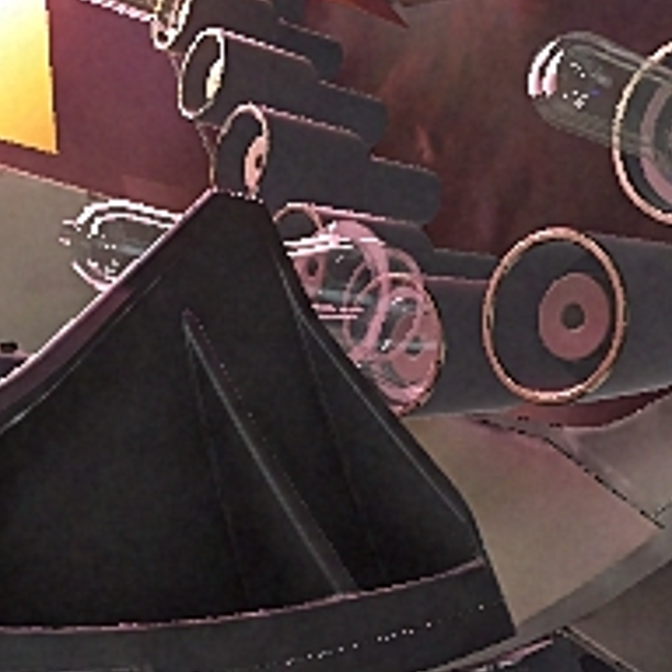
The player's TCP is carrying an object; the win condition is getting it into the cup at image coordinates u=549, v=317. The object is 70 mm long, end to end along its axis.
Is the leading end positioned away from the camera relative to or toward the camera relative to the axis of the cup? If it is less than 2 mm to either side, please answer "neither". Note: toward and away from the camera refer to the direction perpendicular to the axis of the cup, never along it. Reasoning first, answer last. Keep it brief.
Leading end at (380, 305), cup at (549, 317)
Gap along the axis ≈ 28.6 mm
Pushed straight in, it lands at (472, 311)
Its miss has a component of 77.2 px away from the camera
Scale that way ≈ 3.43 px/mm
Offset = 77.2 / 3.43 = 22.5 mm
=> away
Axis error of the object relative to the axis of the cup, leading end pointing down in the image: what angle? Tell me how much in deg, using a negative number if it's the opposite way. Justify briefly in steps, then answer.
Leading end at (380, 305)
50 mm back along its center line: (168, 260)
If it were straight, that would be at (162, 279)
The difference has a component of 19.7 px up in the image
At about 5.63 px/mm, that's 19.7 / 5.63 = 3.5 mm
Its rear end leans asin(3.5 / 50) = 4° that way, so its leading end points down in the image
=> 4
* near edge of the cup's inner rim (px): (616, 317)
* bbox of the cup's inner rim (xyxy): [489, 240, 616, 394]
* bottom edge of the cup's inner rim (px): (543, 394)
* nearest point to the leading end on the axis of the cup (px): (459, 314)
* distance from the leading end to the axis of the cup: 22.5 mm
